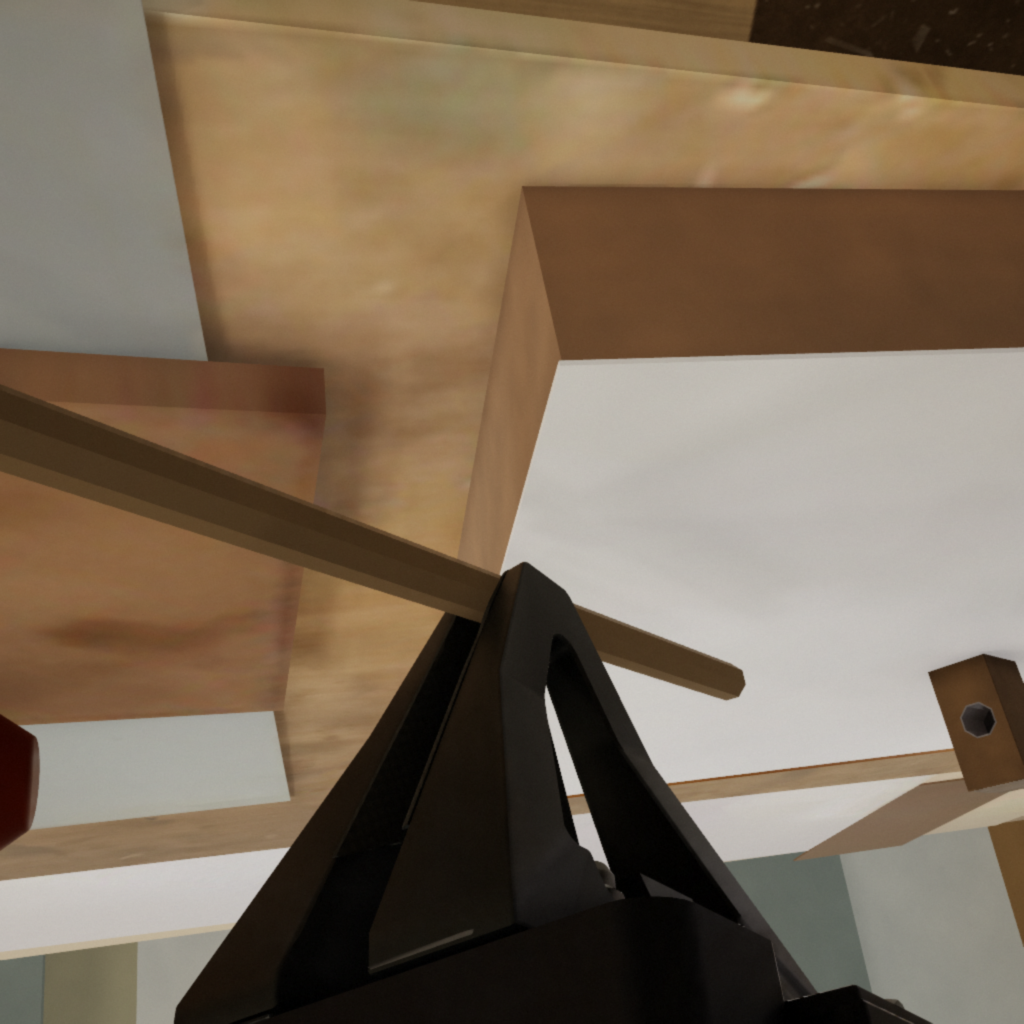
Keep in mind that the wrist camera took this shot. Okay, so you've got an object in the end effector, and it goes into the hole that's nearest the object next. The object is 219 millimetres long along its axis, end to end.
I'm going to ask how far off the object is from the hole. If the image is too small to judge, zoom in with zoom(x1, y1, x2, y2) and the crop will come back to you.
zoom(504, 490, 1024, 1010)
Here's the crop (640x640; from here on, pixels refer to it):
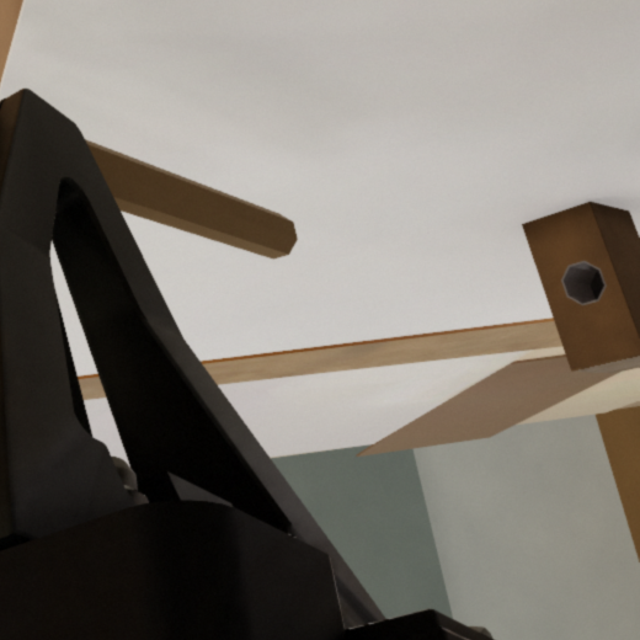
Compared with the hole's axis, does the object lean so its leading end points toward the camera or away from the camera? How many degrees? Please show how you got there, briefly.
If it were straight, the object would be seen about 38° from end-on
It's seen about 28° from end-on
Its tail end leans 38 - 28 = 10° toward the camera, so its leading end points away from the camera
=> Away, 10°
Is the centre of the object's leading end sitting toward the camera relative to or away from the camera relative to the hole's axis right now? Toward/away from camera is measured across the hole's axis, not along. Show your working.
Leading end at (276, 236), hole at (583, 282)
Gap along the axis ≈ 125.3 mm
Pushed straight in, it lands at (571, 281)
Its miss has a component of 12.3 px away from the camera
Scale that way ≈ 3.83 px/mm
Offset = 12.3 / 3.83 = 3.2 mm
=> Away
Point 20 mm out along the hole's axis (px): (546, 277)
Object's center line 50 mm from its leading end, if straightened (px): (96, 208)
